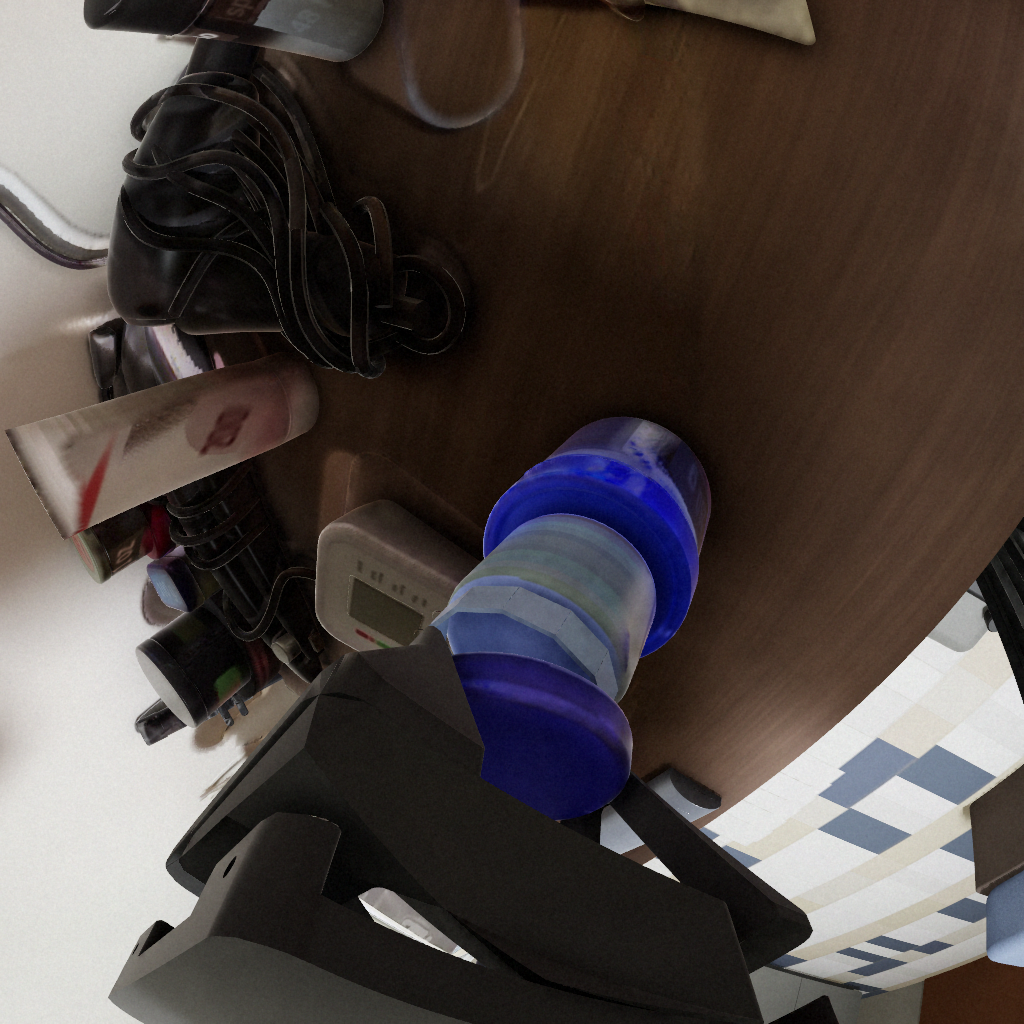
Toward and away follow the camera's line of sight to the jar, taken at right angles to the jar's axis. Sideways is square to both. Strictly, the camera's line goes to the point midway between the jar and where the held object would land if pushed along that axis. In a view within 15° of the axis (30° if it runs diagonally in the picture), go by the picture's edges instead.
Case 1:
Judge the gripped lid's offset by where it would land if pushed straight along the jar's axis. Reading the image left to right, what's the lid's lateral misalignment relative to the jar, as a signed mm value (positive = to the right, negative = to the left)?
+7.4 mm

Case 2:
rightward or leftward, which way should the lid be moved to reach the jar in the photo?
leftward

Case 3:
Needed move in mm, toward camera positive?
1.3 mm

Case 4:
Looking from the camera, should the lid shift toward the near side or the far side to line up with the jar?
Near side

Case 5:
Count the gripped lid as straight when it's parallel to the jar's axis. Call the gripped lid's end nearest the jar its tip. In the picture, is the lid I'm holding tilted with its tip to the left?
Yes
